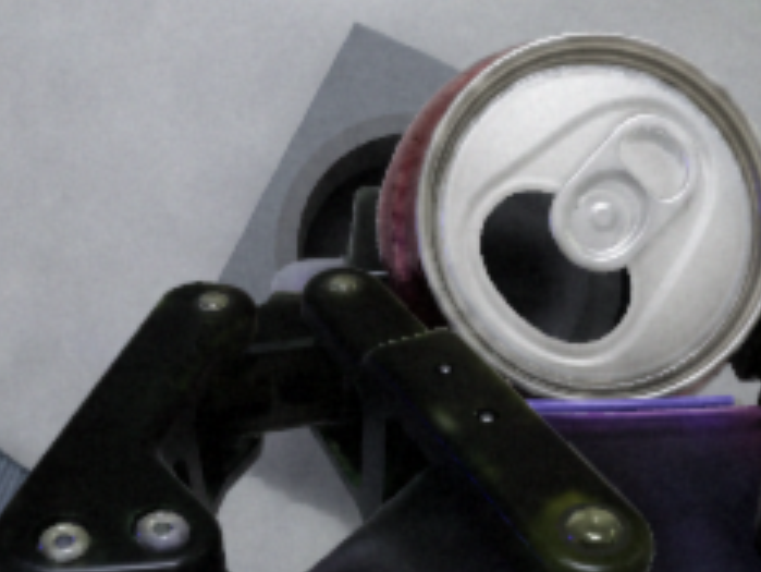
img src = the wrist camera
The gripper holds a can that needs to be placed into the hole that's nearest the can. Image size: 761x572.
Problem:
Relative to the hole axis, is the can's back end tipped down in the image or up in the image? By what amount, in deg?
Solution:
down, 2°

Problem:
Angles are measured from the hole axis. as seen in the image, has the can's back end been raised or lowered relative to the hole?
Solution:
it's been lowered.

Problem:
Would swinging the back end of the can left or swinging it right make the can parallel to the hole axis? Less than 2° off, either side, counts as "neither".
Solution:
right

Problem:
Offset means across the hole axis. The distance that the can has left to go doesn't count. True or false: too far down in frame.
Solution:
True

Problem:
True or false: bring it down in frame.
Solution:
False

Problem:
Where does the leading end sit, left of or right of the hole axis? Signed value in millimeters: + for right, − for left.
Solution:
25.0

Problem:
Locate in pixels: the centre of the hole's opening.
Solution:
[415, 246]

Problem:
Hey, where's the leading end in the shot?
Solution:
[504, 282]

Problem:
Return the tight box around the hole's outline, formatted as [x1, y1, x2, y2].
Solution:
[297, 133, 529, 363]

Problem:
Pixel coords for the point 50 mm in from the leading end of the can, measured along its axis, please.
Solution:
[532, 265]

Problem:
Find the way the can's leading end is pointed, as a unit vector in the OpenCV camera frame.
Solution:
[0.04, 0.20, 0.98]

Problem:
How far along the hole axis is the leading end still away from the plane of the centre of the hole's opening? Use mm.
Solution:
Can't tell exactly from nearly end-on: about 0 to 6 mm. A side view would settle it.

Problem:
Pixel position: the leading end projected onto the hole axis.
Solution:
[416, 244]

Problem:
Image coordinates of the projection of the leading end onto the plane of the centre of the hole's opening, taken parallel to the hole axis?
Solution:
[502, 283]

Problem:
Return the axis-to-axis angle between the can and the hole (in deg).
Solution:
4°
